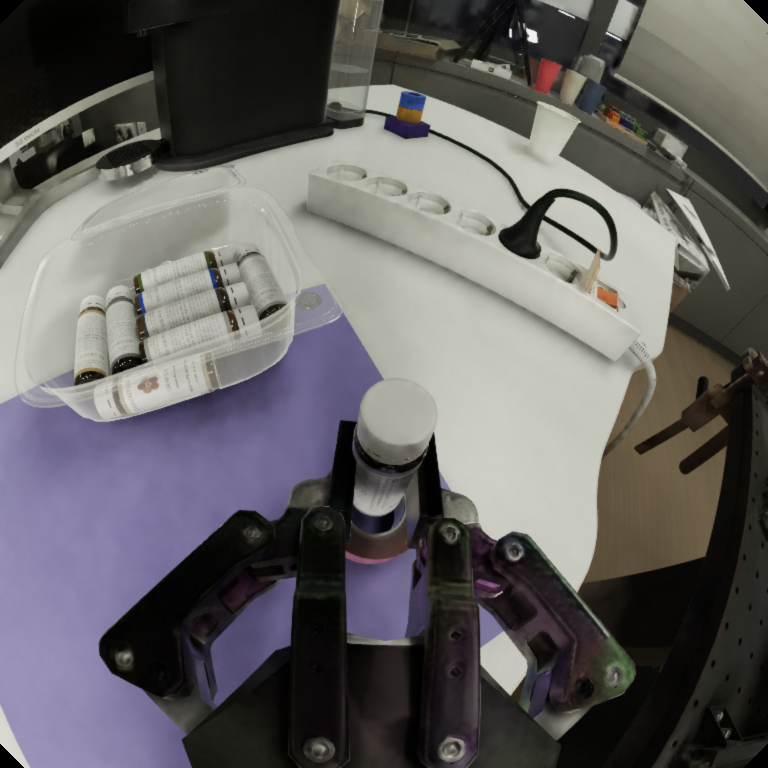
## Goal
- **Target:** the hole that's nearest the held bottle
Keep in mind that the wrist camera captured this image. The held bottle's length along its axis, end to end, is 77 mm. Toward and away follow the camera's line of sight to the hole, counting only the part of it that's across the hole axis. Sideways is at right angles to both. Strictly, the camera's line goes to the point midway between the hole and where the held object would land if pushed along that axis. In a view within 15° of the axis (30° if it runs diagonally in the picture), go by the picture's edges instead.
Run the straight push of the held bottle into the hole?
Not yet. Tilt the held bottle's top 4 degrees to the right, pivoting on its lower end. Shift the held bottle 3.4 mm to the right and 3.7 mm nearer to the camera. Then push it straight in.

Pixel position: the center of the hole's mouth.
[376, 504]

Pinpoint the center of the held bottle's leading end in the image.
[374, 493]

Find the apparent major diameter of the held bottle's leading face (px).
51

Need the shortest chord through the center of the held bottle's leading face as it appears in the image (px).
48

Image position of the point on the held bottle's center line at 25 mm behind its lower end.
[380, 475]

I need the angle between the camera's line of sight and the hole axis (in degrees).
16

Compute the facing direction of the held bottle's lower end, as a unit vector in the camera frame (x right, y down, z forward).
[-0.11, 0.56, 0.82]

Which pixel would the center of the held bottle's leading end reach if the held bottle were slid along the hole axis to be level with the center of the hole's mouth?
[373, 494]

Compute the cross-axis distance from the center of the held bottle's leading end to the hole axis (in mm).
5.0
